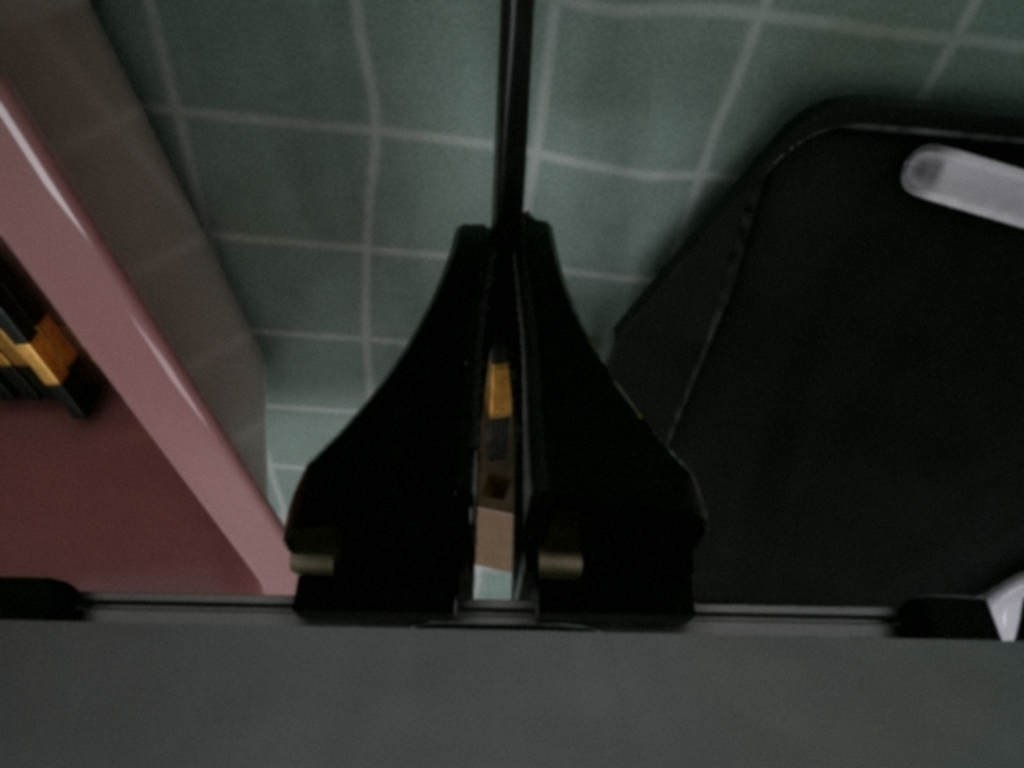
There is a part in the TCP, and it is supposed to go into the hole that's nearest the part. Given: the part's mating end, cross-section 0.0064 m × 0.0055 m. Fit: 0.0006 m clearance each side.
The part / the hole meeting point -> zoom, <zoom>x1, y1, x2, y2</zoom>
<zoom>450, 380, 590, 520</zoom>
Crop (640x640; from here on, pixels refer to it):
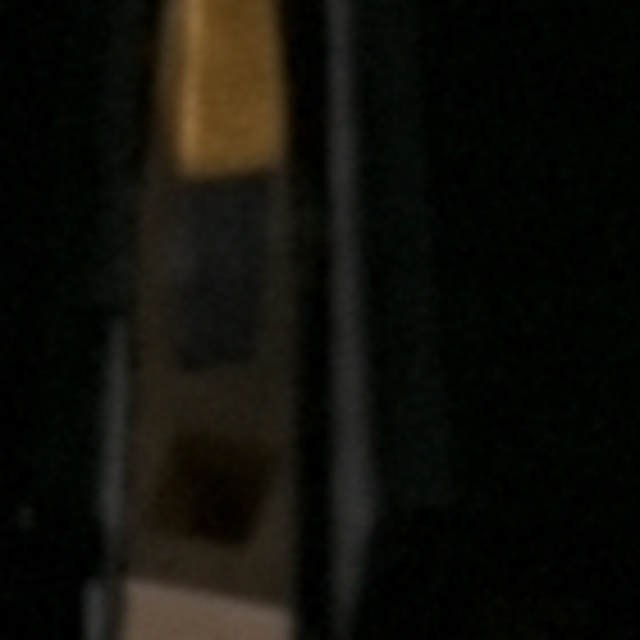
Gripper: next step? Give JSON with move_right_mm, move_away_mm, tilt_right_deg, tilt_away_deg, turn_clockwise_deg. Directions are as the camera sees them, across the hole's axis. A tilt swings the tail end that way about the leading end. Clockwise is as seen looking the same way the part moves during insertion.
{"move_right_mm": -1.2, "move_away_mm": -5.1, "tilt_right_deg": -7, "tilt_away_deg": 0, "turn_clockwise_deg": 29}
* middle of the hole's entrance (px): (211, 487)
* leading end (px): (208, 334)
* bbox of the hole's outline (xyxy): [138, 425, 284, 551]
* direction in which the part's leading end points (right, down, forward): [-0.05, 0.70, 0.71]
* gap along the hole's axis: 8.0 mm
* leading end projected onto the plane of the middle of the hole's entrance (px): (220, 415)
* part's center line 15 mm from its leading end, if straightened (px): (182, 168)
